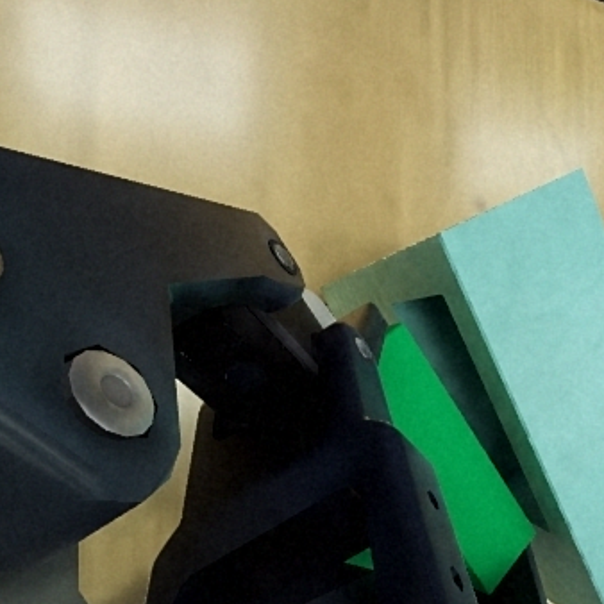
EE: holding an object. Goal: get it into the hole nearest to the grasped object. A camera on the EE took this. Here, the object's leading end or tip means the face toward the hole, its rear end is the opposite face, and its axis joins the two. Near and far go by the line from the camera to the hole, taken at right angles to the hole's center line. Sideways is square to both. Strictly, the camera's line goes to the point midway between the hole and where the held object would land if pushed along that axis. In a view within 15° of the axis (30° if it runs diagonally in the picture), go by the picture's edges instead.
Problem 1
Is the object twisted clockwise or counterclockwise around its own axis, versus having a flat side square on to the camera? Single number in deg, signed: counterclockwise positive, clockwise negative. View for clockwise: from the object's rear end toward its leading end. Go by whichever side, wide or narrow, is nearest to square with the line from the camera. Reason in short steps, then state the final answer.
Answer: Across its leading end, its midline runs from [372, 329] to [497, 522]
Square to the camera, that would run from [356, 344] to [524, 523]
So it's rolled about 24° clockwise
Final answer: -24
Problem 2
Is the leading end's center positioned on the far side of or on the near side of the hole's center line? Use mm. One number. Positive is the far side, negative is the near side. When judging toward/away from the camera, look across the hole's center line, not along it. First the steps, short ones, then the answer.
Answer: Leading end at [437, 430], hole at [465, 410]
Gap along the axis ≈ 10.3 mm
Pushed straight in, it lands at [468, 410]
Its miss has a component of 2.6 px to the near side
Scale that way ≈ 1.34 px/mm
Offset = 2.6 / 1.34 = 1.9 mm
Final answer: -1.9
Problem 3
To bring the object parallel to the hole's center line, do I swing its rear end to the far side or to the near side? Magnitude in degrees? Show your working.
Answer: Leading end at [437, 430]
10 mm back along its center line: [411, 456]
If it were straight, that would be at [405, 451]
The difference has a component of 1.1 px to the near side
At about 0.94 px/mm, that's 1.1 / 0.94 = 1.2 mm
Its rear end leans asin(1.2 / 10) = 7° that way, so its leading end points to the far side
Final answer: 7° to the far side
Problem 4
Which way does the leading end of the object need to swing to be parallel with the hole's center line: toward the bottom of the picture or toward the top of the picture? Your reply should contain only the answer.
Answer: down
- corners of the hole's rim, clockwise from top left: [391, 304], [442, 293], [551, 533], [482, 497]
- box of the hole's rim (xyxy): [391, 293, 551, 533]
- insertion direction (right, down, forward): [0.80, -0.44, 0.40]
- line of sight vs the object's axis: 66°
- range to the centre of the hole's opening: 14.3 cm
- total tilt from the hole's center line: 12°
